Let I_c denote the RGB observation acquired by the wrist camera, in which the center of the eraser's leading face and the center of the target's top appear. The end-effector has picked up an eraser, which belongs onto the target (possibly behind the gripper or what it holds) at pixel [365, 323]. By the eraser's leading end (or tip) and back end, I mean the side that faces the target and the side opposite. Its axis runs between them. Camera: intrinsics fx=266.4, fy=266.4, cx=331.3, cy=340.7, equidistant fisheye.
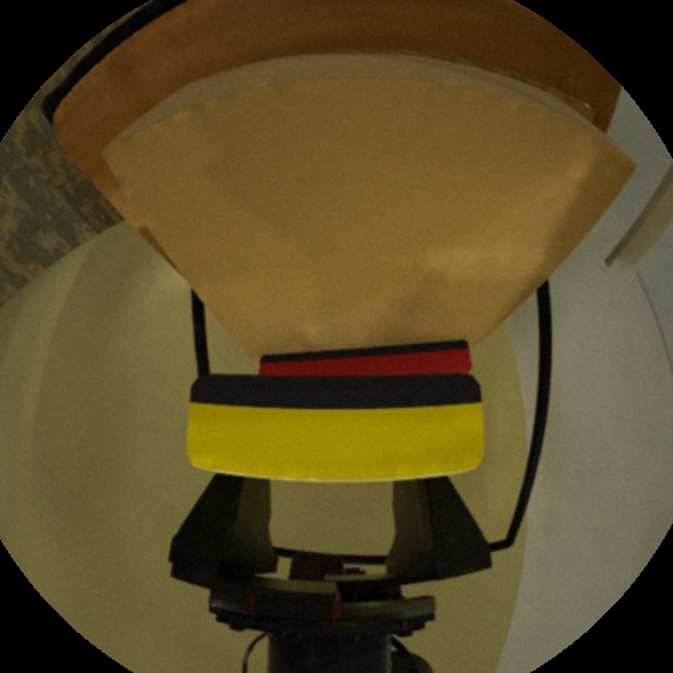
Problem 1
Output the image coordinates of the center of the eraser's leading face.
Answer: (335, 402)
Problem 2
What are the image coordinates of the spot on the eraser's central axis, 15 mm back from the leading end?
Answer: (335, 434)
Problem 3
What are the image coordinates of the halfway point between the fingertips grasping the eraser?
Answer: (333, 416)
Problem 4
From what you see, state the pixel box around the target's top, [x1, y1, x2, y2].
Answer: [118, 79, 619, 378]
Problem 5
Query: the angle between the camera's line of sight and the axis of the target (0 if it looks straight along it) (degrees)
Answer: 64
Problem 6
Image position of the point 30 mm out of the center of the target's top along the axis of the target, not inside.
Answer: (367, 378)
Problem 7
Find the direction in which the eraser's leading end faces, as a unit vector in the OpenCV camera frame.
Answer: [0.01, -0.95, 0.32]
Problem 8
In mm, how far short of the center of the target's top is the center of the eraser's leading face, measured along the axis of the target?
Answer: 42.3 mm
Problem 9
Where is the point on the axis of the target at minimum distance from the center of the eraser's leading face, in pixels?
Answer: (367, 403)
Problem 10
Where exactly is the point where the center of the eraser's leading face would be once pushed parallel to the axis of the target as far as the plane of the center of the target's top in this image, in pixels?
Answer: (336, 321)
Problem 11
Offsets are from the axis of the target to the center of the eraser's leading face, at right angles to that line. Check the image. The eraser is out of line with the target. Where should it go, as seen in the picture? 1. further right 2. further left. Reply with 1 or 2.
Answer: 1
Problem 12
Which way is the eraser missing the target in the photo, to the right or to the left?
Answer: It's missing it to the left.
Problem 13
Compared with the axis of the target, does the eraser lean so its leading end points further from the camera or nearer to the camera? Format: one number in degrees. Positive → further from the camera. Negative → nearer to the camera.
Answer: -4
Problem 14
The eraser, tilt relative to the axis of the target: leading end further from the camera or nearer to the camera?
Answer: nearer
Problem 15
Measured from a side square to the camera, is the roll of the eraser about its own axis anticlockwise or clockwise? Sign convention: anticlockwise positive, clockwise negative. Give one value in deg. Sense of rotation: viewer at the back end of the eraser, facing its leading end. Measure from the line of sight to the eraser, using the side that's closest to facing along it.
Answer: 0
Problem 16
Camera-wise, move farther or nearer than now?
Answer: Farther
